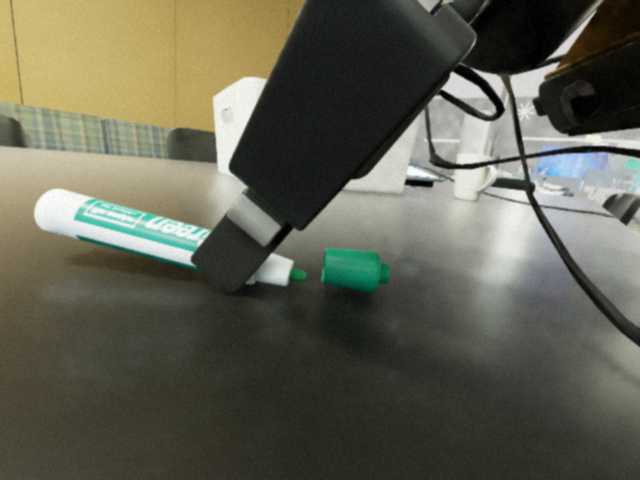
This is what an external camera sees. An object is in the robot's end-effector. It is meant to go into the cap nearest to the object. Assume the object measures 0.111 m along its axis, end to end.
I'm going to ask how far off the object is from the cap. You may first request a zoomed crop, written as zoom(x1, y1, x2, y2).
zoom(210, 250, 330, 370)
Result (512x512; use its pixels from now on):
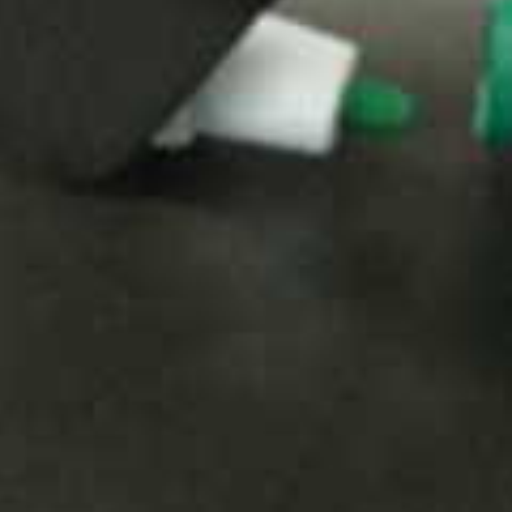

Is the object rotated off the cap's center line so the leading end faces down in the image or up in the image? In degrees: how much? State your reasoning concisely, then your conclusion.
Leading end at (411, 119)
10 mm back along its center line: (313, 92)
If it were straight, that would be at (310, 108)
The difference has a component of 15.8 px up in the image
At about 10.27 px/mm, that's 15.8 / 10.27 = 1.5 mm
Its back end leans asin(1.5 / 10) = 9° that way, so its leading end points down in the image
Final answer: Down, 9°

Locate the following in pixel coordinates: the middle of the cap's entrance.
(486, 66)

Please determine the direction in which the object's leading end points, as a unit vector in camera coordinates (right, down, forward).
[0.97, 0.26, -0.02]

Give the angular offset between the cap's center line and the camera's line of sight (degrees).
88°

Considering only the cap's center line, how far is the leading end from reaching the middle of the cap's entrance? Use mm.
7.0 mm

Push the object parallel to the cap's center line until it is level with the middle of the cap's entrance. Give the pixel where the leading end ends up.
(482, 127)
